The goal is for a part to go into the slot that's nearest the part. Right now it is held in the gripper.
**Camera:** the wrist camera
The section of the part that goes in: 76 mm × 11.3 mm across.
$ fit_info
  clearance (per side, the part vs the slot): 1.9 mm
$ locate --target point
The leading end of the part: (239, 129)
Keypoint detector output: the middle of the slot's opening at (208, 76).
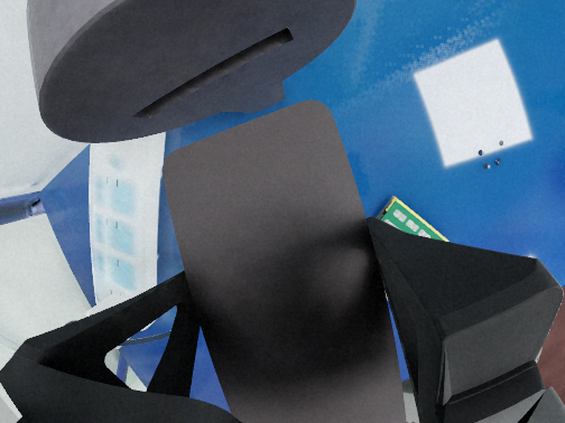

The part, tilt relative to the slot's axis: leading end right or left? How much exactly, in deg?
right, 7.8°

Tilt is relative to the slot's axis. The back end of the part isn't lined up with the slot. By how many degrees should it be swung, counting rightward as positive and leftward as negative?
+7.8°

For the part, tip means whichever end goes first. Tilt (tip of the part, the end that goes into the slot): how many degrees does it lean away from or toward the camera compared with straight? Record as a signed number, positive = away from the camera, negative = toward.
9.9°

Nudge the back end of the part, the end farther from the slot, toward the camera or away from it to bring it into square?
Away from it
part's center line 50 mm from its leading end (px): (271, 247)

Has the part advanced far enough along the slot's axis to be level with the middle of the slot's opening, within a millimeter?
no
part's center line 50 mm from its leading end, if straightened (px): (286, 238)
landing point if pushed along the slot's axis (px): (215, 74)
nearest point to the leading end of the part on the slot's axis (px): (232, 132)
